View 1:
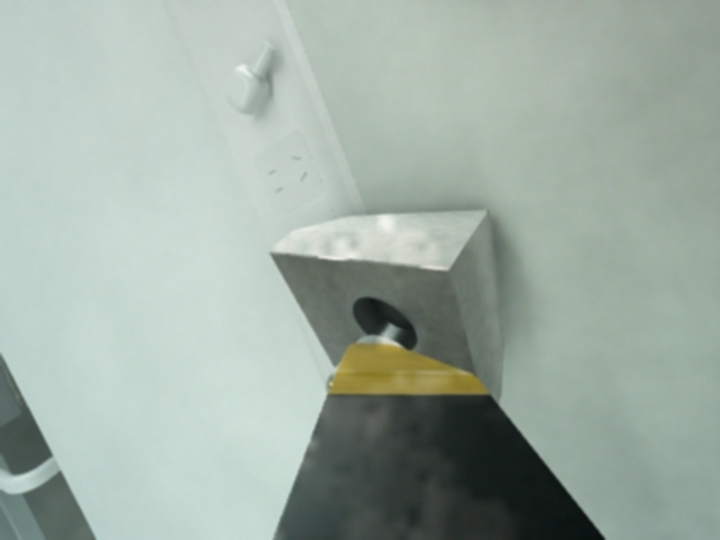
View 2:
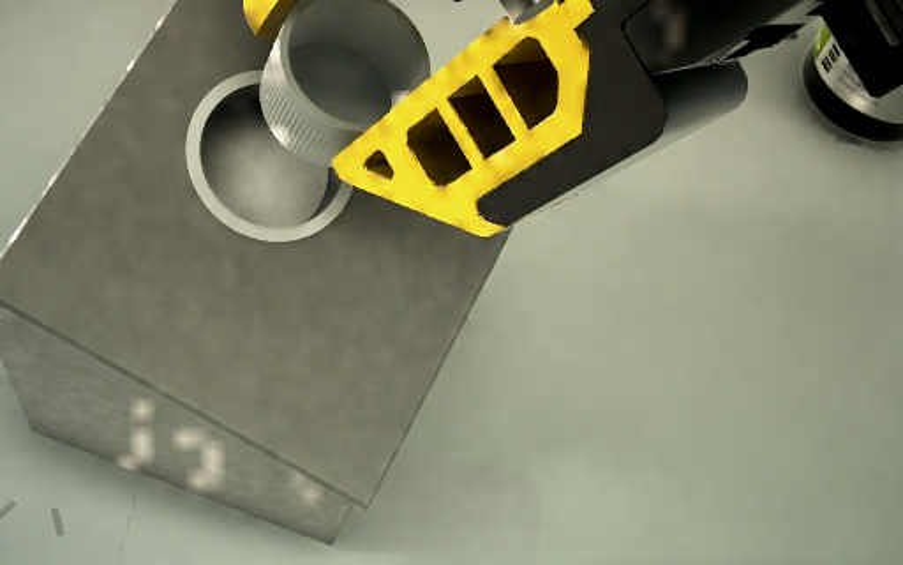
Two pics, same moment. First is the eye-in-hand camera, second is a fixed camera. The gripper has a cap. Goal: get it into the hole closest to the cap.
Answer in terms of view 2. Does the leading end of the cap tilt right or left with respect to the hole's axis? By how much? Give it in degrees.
3° right
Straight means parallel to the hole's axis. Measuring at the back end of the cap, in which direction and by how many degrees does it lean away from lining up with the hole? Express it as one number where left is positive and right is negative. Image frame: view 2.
+3°
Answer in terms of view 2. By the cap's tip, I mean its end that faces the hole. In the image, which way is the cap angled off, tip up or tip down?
Tip down
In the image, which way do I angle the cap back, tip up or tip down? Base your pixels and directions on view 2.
Tip up
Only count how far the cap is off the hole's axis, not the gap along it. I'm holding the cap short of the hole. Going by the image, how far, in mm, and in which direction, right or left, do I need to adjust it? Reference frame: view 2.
6.9 mm, left
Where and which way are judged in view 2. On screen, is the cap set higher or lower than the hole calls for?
higher
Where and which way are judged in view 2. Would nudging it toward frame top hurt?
Yes
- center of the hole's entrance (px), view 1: (383, 325)
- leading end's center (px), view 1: (388, 362)
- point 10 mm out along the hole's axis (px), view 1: (370, 343)
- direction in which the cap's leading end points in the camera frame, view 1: [0.50, -0.51, 0.69]
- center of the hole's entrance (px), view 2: (274, 155)
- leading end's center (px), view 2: (329, 103)
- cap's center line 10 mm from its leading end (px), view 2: (342, 81)
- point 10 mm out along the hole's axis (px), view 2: (287, 144)
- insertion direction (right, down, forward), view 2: [-0.41, 0.10, 0.91]
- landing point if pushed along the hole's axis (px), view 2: (308, 121)
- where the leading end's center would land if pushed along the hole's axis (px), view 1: (406, 334)
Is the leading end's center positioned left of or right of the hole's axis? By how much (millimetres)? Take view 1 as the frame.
9.4 mm right
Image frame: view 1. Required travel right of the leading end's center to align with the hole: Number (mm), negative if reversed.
-9.4
